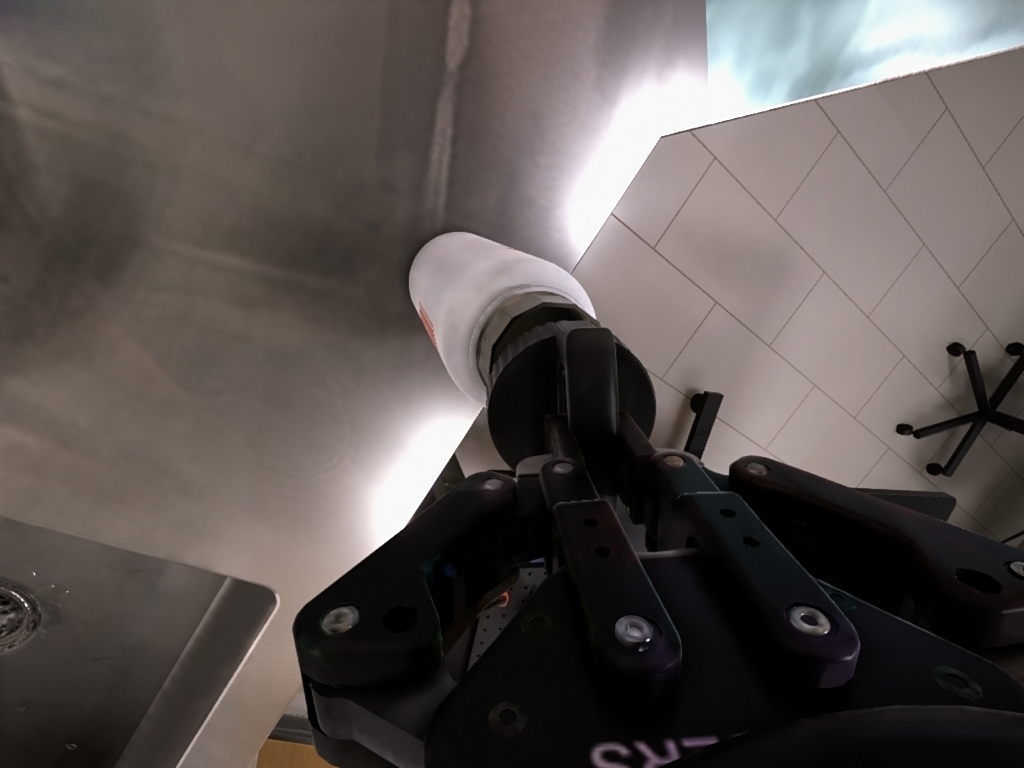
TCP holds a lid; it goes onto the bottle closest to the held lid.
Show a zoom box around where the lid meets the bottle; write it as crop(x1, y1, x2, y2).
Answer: crop(440, 180, 810, 550)
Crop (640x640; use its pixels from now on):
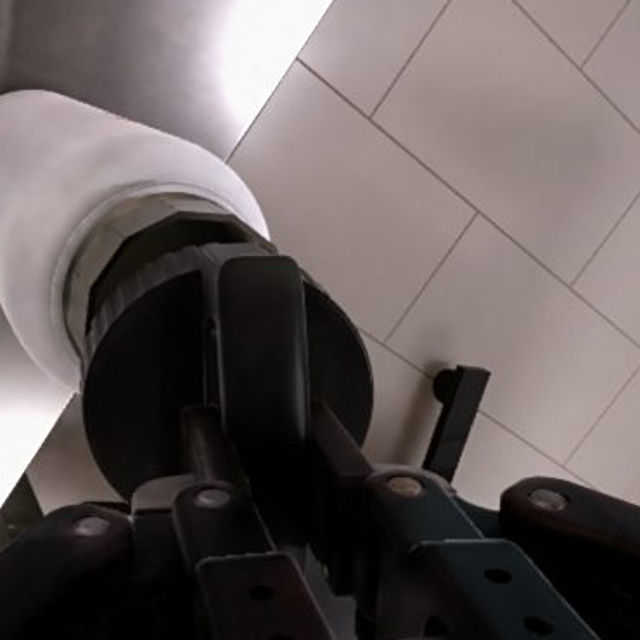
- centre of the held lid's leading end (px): (215, 376)
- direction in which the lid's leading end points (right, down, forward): [-0.05, -0.32, 0.95]
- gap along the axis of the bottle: 0.0257 m
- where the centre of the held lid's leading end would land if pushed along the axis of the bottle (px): (180, 342)
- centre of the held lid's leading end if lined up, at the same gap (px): (227, 353)
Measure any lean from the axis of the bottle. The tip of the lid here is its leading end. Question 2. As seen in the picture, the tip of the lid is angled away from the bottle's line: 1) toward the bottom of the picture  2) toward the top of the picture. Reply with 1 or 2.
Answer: 1
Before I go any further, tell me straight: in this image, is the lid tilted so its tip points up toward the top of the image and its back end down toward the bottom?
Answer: No
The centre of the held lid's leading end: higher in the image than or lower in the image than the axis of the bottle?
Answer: lower
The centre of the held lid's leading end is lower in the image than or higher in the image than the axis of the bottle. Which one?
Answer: lower
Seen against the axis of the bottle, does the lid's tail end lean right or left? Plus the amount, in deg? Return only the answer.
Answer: left, 14 deg
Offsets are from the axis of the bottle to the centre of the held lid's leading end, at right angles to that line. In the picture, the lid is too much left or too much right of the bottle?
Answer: Too much left
